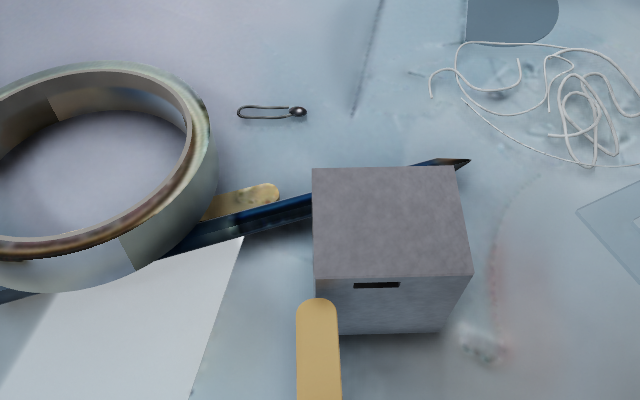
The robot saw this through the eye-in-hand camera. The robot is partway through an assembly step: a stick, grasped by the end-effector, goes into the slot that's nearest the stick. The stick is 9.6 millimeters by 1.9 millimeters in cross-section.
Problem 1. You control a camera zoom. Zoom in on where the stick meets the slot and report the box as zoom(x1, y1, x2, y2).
zoom(200, 110, 490, 400)
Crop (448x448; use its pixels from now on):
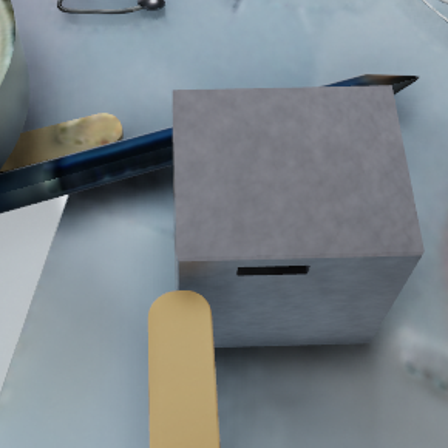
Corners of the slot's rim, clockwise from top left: [237, 267], [310, 265], [307, 274], [236, 275]
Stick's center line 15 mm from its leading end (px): [182, 387]
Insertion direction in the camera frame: [-0.03, -0.85, 0.53]
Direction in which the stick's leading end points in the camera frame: [-0.04, -0.79, 0.62]
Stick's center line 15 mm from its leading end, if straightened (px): [182, 390]
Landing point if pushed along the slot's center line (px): [178, 279]

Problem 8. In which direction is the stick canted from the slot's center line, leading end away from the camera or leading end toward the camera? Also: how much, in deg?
Away, 6.2 deg

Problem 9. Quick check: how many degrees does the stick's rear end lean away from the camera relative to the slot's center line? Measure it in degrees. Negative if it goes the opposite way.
-6.2

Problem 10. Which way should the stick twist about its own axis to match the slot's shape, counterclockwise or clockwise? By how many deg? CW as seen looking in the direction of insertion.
Clockwise, 6.8 deg

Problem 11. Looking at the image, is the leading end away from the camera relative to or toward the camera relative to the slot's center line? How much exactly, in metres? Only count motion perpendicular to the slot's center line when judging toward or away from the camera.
Away, 0.0016 m

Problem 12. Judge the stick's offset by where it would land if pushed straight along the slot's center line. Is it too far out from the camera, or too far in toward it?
Too far out from the camera, 1.6 mm.
